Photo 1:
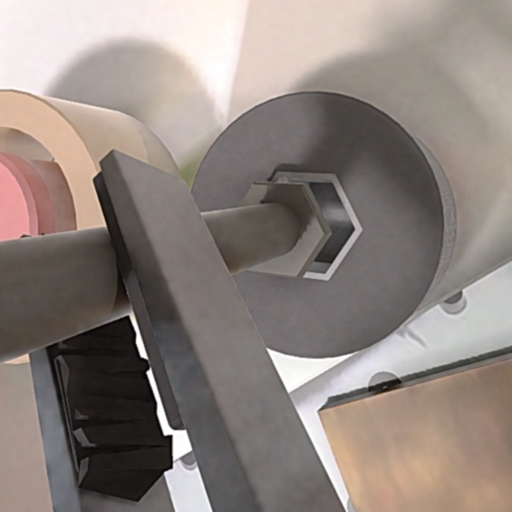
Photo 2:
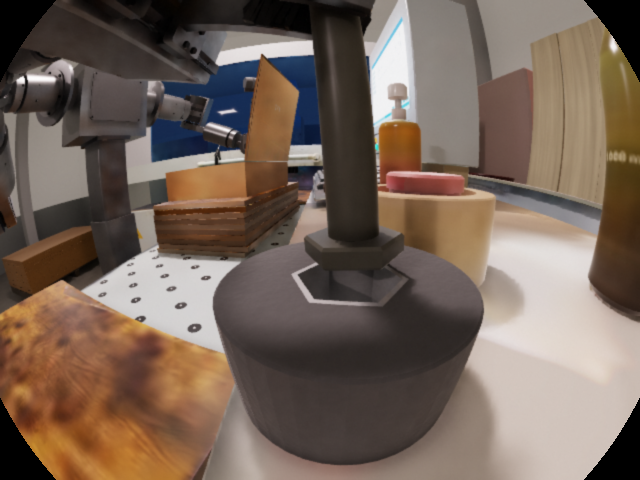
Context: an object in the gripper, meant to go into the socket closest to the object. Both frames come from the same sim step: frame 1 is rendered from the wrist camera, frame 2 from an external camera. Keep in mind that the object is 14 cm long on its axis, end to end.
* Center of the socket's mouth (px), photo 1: (302, 224)
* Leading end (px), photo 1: (281, 228)
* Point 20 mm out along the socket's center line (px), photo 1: (280, 226)
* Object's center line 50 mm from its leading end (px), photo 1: (215, 243)
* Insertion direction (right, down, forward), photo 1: [0.45, 0.00, 0.89]
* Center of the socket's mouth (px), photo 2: (349, 277)
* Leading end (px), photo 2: (354, 253)
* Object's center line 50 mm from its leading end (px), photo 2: (345, 102)
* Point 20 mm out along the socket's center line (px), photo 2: (350, 218)
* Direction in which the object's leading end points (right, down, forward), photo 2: [0.07, 0.96, 0.28]
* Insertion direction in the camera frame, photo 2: [0.02, 0.96, 0.30]
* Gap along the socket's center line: 6.6 mm
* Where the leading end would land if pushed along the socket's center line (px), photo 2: (353, 271)
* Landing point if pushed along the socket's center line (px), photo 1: (288, 227)
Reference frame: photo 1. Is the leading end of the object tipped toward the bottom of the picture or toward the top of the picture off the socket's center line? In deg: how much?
Up, 3 degrees
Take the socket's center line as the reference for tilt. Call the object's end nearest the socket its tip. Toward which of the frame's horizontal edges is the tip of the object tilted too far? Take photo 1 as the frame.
Toward the top edge
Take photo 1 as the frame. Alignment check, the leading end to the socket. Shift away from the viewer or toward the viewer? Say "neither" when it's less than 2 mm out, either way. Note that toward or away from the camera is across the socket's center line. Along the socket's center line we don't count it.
Toward
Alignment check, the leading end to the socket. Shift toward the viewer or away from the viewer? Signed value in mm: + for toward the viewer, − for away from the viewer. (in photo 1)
4.9
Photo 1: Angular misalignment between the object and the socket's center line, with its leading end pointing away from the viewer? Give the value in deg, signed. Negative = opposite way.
1
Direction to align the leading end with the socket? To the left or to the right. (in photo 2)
Left
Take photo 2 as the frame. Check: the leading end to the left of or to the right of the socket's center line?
Right
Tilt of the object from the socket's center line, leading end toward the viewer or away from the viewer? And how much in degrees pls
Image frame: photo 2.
0 degrees
